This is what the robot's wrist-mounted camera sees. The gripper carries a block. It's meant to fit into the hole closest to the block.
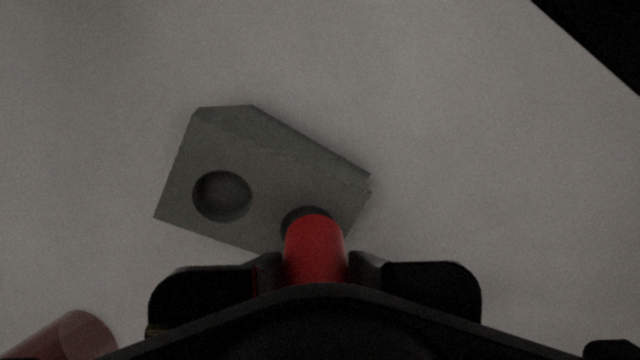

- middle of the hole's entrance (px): x=307, y=230
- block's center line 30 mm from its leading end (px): x=315, y=279
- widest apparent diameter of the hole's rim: 55 px
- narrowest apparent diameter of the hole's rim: 47 px
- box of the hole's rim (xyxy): [280, 205, 335, 253]
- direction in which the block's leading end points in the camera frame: [-0.03, -0.42, 0.91]
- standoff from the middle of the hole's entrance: 14.5 mm
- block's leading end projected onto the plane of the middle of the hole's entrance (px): x=311, y=223
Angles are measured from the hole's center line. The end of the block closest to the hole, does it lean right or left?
It leans right.
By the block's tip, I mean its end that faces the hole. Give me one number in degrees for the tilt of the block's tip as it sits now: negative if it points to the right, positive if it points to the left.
-4°
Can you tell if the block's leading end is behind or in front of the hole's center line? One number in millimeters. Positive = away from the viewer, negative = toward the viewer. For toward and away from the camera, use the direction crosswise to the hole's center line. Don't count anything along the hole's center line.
-3.9
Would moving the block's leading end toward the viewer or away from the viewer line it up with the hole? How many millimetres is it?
away, 3.9 mm
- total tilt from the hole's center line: 4°
